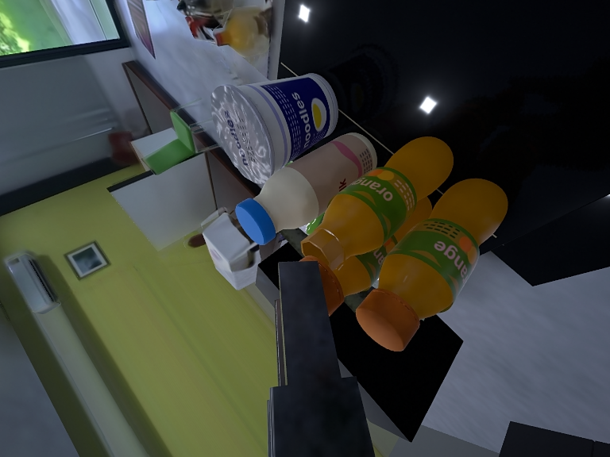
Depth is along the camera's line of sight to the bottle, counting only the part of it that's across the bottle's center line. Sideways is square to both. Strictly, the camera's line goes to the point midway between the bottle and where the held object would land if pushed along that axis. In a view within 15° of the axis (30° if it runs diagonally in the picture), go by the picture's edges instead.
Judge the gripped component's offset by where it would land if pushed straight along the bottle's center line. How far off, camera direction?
8.9 mm too close to the camera.
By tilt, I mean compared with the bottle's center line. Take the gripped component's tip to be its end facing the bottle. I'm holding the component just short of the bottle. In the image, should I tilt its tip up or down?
Up
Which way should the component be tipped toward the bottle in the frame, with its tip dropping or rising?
rising
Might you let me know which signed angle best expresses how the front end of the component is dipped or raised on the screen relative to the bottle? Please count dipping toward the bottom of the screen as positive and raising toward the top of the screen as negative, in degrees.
+5°
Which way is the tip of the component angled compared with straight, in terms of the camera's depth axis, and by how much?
Away from the camera, 4°
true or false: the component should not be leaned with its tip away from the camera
true
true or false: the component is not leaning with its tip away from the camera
false
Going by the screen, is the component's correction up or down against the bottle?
The correction is up on the screen.
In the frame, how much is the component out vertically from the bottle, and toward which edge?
12.7 mm, toward the bottom edge
